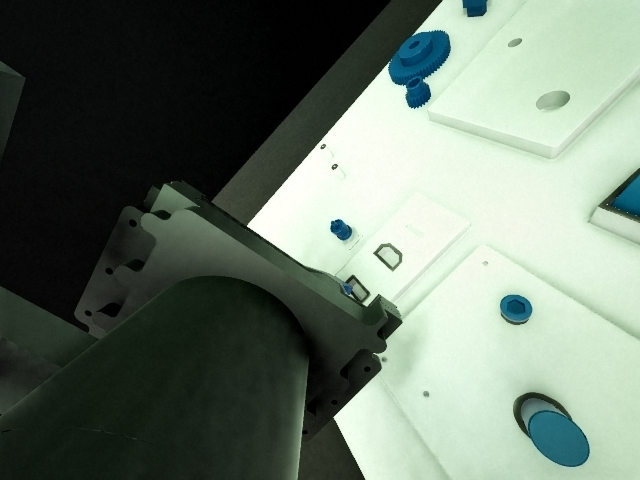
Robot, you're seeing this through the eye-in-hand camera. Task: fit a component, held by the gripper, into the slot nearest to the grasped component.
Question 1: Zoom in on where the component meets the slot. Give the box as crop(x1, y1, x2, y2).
crop(300, 240, 400, 340)
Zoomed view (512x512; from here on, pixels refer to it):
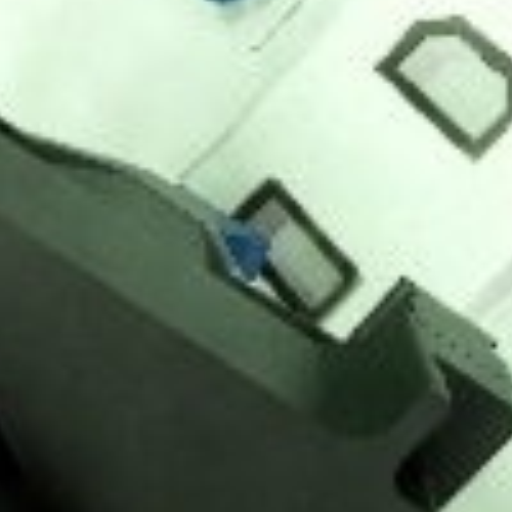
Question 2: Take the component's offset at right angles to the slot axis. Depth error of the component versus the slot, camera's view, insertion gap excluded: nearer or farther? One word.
farther
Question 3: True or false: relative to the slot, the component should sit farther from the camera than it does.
False
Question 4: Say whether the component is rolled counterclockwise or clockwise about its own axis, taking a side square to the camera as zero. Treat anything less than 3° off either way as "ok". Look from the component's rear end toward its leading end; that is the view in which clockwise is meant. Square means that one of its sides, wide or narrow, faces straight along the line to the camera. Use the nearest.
Clockwise
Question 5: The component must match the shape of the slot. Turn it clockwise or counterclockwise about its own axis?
Clockwise
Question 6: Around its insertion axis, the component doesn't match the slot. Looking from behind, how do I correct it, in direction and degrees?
Clockwise by 15°
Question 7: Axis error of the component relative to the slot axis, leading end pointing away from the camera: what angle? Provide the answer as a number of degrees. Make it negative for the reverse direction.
5
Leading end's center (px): [217, 232]
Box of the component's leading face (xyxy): [165, 186, 272, 281]
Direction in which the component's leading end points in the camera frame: [0.57, 0.17, 0.80]
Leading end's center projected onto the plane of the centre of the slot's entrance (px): [236, 242]
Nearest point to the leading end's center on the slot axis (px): [272, 241]
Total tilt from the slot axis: 13°
